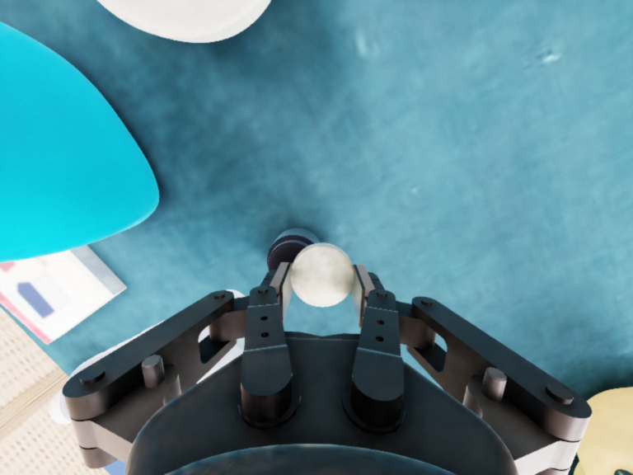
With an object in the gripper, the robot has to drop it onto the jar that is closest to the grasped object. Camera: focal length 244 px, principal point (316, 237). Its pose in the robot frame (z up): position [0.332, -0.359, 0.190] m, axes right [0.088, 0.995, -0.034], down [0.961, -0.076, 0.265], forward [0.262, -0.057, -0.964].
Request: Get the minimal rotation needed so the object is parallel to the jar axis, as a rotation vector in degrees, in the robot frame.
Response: [1, 5, 0]
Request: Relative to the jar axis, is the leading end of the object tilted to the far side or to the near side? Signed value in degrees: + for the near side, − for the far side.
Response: -5
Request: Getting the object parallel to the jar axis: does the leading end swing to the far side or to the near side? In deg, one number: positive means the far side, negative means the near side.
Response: -5
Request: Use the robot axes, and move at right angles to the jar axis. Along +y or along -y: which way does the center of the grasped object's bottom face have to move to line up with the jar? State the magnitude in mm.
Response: 20.3 mm -y
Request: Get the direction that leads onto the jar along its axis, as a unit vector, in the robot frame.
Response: [0.00, 0.00, -1.00]
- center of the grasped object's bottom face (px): (322, 272)
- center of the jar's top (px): (292, 267)
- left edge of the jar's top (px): (267, 262)
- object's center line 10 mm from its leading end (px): (322, 277)
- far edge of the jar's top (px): (288, 289)
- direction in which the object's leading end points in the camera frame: [0.03, -0.19, 0.98]
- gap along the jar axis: 5.4 mm
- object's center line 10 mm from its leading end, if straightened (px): (322, 278)
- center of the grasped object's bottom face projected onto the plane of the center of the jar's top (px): (322, 268)
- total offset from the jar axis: 20.5 mm
